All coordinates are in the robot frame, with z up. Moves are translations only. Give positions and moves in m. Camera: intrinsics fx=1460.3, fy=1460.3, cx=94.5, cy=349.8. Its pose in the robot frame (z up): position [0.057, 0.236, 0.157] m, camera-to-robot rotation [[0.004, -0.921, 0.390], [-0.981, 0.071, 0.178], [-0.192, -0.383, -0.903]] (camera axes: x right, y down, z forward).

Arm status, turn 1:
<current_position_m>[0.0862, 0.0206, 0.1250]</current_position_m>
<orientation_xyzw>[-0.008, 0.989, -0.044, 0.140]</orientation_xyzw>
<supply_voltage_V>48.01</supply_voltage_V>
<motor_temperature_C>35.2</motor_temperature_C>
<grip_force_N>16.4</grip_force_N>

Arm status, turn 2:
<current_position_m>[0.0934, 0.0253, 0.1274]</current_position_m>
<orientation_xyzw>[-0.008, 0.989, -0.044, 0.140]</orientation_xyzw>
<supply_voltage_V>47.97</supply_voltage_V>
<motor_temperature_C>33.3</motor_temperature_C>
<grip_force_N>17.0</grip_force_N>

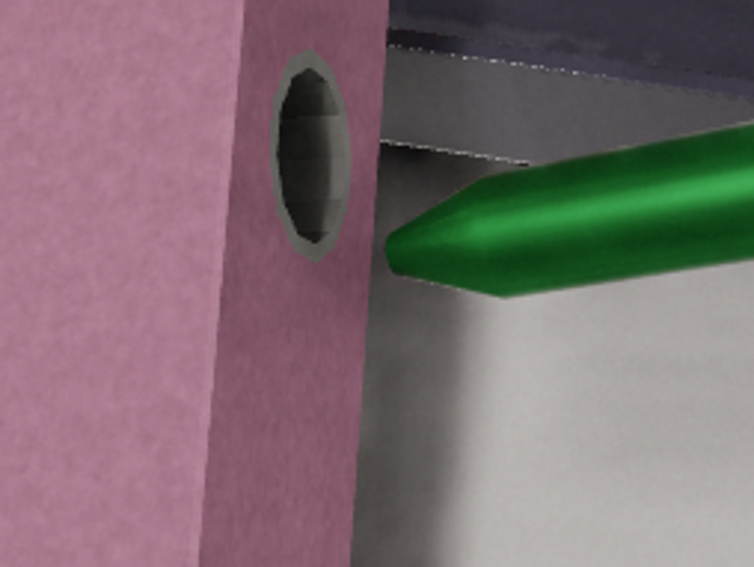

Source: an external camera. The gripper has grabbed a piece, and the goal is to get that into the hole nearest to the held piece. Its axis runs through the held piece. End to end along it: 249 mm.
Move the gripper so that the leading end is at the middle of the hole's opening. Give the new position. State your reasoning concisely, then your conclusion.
Now at [0.0934, 0.0253, 0.1274]
Move by [0.0090, 0.0053, 0.0003]
x: 0.0934 + 0.0090 = 0.1024
y: 0.0253 + 0.0053 = 0.0306
z: 0.1274 + 0.0003 = 0.1277
Answer: [0.1024, 0.0306, 0.1277]

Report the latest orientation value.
[-0.008, 0.989, -0.044, 0.140]

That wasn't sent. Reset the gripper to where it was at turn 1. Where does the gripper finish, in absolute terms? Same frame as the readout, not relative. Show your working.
Now at [0.0934, 0.0253, 0.1274]
Move by [-0.0072, -0.0047, -0.0024]
x: 0.0934 - 0.0072 = 0.0862
y: 0.0253 - 0.0047 = 0.0206
z: 0.1274 - 0.0024 = 0.1250
Answer: [0.0862, 0.0206, 0.1250]

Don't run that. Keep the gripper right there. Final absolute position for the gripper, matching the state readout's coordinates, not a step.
[0.0934, 0.0253, 0.1274]
